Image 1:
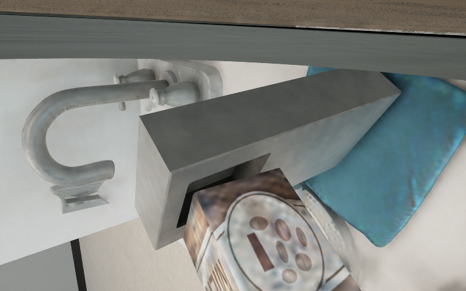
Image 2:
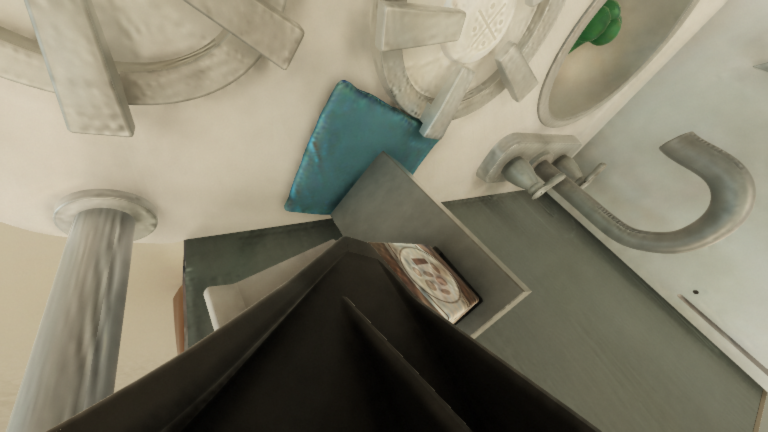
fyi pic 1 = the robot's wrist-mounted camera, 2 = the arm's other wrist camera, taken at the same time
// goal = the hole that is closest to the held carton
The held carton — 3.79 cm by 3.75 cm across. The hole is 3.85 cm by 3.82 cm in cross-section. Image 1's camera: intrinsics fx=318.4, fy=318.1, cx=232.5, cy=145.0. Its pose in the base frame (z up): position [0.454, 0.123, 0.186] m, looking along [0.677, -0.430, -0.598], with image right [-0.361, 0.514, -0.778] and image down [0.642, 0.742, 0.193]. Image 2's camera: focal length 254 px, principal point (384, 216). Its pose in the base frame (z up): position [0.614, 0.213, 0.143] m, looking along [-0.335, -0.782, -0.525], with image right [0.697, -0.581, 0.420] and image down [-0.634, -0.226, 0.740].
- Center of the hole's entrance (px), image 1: (222, 191)
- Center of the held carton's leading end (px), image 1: (229, 204)
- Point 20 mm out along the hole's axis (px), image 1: (247, 232)
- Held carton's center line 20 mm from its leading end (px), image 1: (252, 248)
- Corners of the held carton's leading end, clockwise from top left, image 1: (193, 192), (281, 167), (255, 213), (182, 239)
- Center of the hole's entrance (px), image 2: (433, 294)
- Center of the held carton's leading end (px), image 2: (428, 293)
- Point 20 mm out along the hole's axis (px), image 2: (415, 294)
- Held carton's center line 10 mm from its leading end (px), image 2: (420, 296)
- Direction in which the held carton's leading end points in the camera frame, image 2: [0.56, 0.11, 0.82]
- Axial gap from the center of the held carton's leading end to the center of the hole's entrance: 6.5 mm
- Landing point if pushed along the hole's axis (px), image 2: (433, 293)
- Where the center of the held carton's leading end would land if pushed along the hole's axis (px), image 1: (221, 192)
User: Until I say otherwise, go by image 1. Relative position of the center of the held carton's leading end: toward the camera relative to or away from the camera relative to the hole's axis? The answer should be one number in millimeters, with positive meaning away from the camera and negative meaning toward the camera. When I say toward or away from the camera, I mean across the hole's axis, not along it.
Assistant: 0.3
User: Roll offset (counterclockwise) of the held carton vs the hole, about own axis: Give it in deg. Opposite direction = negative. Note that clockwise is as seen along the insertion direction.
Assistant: 1
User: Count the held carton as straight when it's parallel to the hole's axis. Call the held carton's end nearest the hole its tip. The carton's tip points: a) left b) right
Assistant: b
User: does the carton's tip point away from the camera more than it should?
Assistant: yes
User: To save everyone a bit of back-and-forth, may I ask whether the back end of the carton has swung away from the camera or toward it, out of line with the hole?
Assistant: Toward
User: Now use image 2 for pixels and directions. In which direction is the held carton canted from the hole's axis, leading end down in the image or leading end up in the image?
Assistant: Up
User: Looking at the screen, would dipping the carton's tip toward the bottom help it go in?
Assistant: Yes
